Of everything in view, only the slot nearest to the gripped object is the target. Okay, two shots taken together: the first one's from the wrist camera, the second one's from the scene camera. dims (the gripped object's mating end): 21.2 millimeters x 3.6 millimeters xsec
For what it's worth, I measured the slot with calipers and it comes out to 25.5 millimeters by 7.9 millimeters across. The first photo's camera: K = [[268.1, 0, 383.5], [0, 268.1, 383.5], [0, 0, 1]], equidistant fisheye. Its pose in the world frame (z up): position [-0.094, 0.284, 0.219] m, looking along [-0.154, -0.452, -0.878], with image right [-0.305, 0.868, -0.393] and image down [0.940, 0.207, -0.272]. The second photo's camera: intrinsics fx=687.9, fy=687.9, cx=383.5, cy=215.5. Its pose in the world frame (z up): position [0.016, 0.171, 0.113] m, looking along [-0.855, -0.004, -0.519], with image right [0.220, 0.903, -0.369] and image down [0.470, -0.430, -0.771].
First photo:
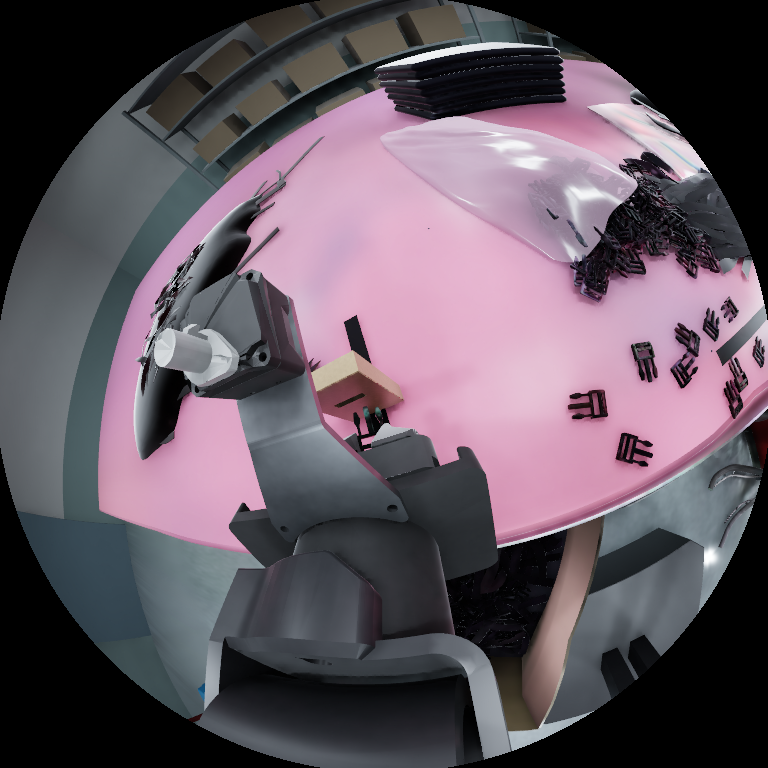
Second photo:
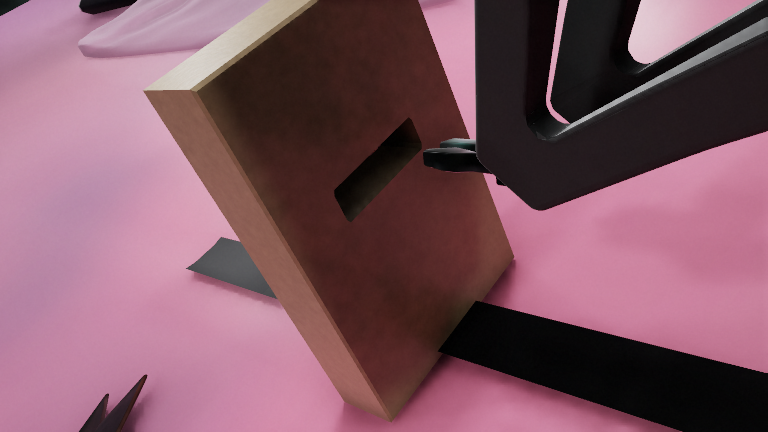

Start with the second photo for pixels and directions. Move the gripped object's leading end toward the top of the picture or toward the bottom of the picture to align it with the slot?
down
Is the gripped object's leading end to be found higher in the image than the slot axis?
yes
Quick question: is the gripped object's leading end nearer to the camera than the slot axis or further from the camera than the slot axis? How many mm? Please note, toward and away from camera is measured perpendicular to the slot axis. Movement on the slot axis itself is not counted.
further, 9 mm
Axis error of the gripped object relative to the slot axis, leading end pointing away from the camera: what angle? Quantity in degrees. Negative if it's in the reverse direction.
0.7
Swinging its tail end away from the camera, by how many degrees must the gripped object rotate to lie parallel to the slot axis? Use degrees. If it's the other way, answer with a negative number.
0.7
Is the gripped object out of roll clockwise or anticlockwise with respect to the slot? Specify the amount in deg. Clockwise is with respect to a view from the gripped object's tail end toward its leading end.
clockwise, 24.1 degrees
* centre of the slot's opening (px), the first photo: (350, 400)
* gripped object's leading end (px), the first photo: (364, 407)
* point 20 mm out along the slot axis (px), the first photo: (356, 425)
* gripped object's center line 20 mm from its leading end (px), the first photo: (371, 432)
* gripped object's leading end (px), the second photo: (444, 147)
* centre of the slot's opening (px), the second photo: (380, 168)
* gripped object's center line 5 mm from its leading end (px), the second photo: (464, 149)
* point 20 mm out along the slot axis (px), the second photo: (460, 176)
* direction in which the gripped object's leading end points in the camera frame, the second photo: [-0.71, -0.13, 0.69]
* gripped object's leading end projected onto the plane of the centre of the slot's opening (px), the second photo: (411, 145)
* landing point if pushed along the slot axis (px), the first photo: (361, 396)
